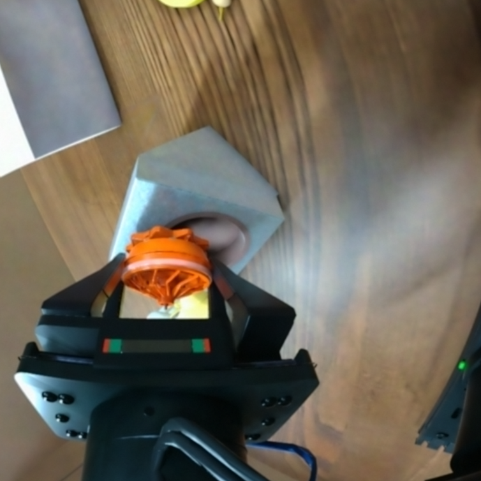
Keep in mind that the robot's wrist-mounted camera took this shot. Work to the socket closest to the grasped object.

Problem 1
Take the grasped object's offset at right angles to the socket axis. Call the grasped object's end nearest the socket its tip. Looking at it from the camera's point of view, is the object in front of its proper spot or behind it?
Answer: front
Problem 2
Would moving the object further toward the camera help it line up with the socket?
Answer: No
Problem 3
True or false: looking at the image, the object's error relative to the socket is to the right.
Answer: False
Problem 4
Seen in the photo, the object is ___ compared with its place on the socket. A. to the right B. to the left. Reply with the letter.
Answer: B
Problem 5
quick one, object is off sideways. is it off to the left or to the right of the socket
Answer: to the left
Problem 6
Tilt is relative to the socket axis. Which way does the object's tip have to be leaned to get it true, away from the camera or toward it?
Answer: Away
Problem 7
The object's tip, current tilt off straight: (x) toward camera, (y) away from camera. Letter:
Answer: x
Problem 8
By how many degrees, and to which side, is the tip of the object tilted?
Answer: 2.8° to the right
